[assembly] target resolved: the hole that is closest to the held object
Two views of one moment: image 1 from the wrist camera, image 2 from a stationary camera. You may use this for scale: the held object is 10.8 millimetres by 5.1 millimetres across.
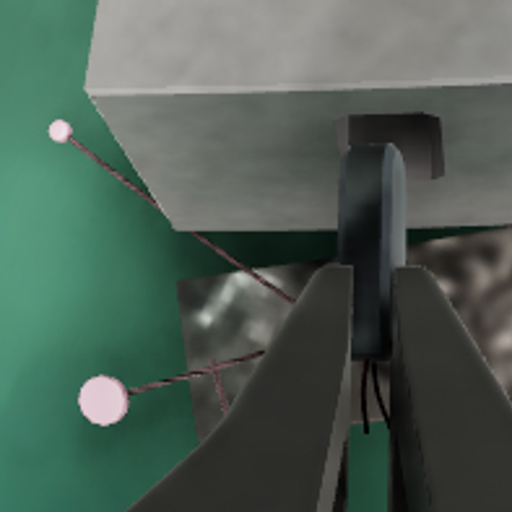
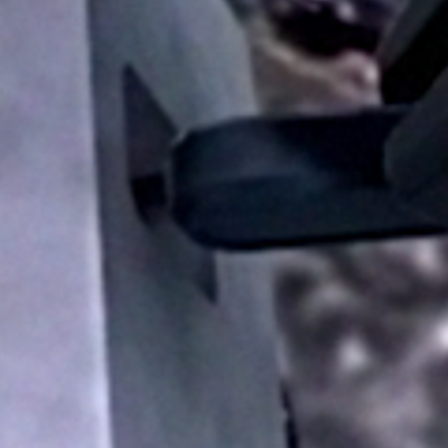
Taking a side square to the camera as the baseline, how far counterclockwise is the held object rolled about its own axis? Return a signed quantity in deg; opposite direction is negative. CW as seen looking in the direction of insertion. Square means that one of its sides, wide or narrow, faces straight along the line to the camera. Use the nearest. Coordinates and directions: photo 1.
10
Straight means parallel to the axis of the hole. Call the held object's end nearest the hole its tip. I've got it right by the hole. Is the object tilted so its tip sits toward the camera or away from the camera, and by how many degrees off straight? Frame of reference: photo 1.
Tip toward the camera, 11°
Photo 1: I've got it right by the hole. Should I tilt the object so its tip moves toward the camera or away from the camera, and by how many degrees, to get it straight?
Tip away from the camera, 11°
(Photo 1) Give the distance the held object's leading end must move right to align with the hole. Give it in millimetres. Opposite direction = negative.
1.7
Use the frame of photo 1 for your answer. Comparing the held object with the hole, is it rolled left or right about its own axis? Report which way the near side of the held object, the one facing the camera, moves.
left
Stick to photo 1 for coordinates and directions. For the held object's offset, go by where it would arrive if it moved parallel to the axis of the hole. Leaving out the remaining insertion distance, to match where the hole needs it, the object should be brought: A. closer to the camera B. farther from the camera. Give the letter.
B
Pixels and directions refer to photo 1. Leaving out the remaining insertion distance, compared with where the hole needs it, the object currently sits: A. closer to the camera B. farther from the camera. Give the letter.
A
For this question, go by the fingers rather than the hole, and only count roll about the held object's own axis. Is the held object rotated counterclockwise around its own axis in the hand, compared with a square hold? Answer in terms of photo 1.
yes
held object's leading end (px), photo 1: (374, 144)
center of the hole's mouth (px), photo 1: (391, 149)
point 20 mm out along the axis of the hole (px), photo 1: (389, 340)
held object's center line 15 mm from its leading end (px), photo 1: (371, 294)
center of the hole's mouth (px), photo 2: (172, 188)
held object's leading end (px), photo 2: (169, 193)
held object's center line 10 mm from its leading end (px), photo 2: (336, 179)
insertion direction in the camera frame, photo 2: [-0.98, 0.19, 0.06]
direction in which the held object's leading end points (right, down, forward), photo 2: [-0.99, 0.09, -0.11]
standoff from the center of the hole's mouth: 0.4 mm
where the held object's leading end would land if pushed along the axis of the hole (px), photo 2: (162, 194)
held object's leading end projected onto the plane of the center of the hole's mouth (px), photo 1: (374, 141)
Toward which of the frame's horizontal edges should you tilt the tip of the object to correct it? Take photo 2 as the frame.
Toward the bottom edge
